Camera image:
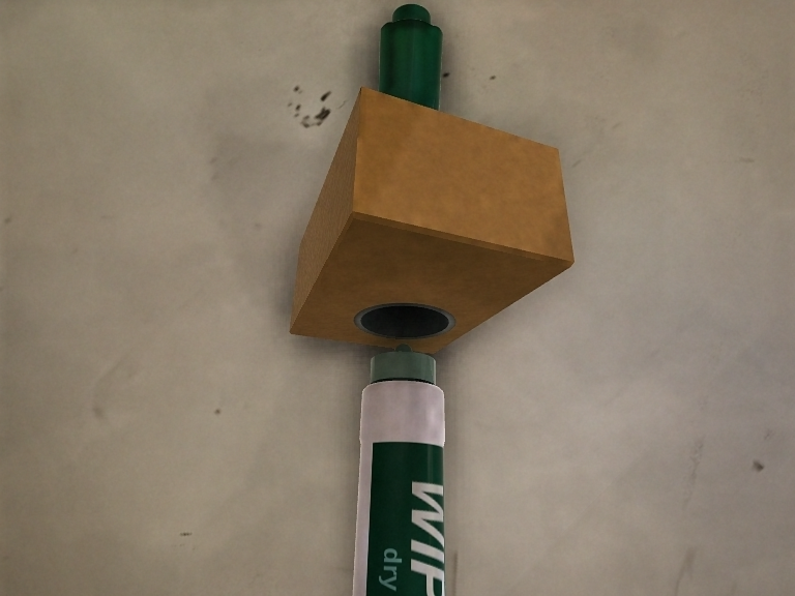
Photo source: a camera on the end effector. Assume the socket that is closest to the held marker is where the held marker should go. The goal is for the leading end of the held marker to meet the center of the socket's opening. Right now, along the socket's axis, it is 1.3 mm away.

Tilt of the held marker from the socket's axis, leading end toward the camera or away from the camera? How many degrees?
away, 1 deg
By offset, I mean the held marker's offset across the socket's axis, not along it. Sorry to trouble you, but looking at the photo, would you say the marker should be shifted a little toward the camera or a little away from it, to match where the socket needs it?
toward
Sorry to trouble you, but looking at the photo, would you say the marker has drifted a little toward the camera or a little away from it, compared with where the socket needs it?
away
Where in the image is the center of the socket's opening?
[404, 322]
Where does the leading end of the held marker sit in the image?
[403, 343]
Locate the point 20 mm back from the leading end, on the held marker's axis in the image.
[401, 440]
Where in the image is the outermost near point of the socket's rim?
[405, 305]
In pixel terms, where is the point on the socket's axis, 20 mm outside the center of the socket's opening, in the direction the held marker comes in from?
[402, 426]
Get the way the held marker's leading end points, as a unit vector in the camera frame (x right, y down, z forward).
[0.02, -0.91, 0.42]
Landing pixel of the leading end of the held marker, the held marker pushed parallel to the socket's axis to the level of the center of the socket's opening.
[403, 338]
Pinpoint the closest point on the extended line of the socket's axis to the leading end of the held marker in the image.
[404, 329]
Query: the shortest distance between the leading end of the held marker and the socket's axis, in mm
9.4 mm
